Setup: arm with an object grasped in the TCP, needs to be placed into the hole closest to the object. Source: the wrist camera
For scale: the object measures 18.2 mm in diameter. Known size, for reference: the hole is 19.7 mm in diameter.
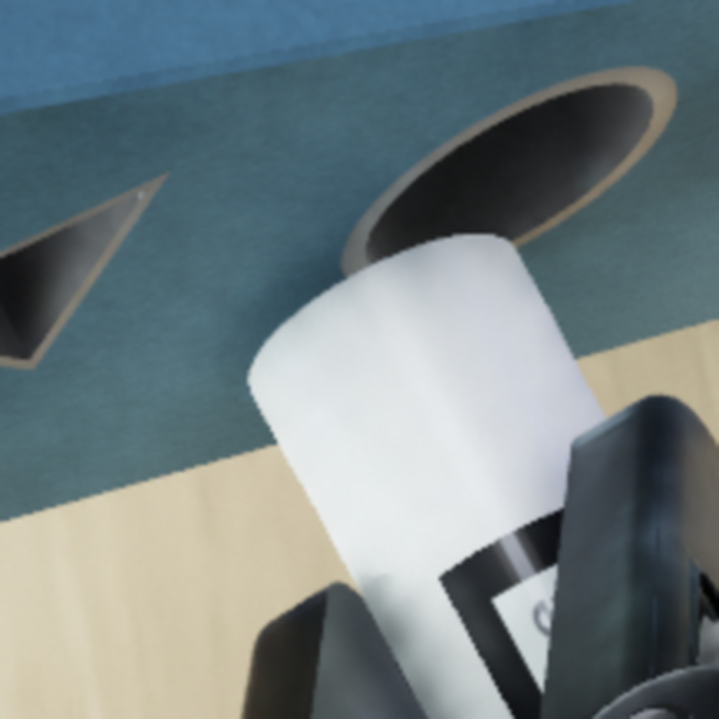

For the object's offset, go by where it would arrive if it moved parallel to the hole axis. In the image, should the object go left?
No
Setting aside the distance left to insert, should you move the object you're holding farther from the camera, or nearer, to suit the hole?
Nearer
